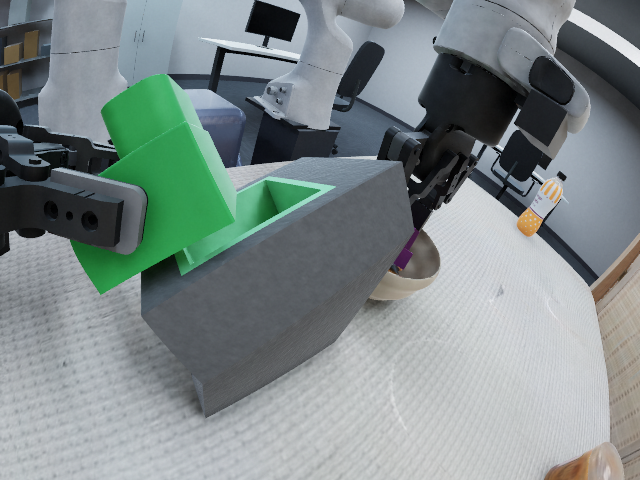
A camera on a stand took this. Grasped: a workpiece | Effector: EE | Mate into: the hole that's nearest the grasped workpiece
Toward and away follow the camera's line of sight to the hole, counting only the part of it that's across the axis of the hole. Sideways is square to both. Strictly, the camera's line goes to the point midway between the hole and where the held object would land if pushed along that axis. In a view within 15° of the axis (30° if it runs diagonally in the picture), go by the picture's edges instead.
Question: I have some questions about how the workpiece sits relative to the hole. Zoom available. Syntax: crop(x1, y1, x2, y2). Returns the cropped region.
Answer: crop(70, 40, 460, 430)
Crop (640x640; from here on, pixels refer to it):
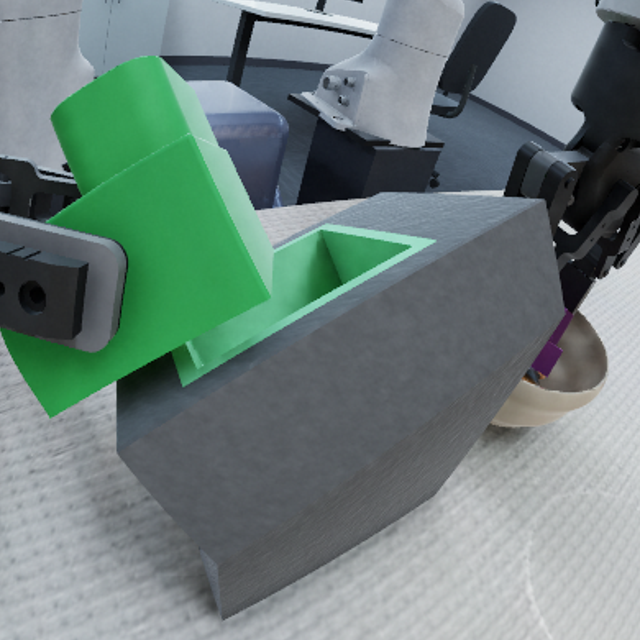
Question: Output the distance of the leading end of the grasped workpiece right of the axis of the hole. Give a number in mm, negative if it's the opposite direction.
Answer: -31.1
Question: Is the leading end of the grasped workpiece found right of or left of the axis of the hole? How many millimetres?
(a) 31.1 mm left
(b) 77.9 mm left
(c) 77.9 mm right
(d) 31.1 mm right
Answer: a
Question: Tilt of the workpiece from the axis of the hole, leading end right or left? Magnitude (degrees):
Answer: 2° right
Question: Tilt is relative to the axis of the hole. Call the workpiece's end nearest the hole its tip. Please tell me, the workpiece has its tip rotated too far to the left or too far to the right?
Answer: Too far to the right.
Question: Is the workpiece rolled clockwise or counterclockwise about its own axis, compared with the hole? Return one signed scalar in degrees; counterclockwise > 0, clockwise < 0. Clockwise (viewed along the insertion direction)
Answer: -17
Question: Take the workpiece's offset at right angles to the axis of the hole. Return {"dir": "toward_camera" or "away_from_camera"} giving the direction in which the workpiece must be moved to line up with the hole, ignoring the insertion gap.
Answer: {"dir": "away_from_camera"}
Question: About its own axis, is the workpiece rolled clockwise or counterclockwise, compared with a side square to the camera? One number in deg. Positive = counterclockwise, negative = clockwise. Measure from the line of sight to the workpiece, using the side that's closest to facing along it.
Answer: -20
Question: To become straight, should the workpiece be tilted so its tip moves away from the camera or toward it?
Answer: It should be tilted so its tip moves away from the camera.
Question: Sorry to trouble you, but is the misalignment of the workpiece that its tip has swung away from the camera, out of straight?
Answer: No
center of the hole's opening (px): [272, 281]
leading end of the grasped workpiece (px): [173, 319]
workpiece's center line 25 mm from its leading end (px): [130, 239]
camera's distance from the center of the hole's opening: 14.3 cm
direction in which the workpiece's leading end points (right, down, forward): [0.36, 0.84, 0.41]
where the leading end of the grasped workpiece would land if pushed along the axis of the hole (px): [185, 340]
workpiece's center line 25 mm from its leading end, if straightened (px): [132, 238]
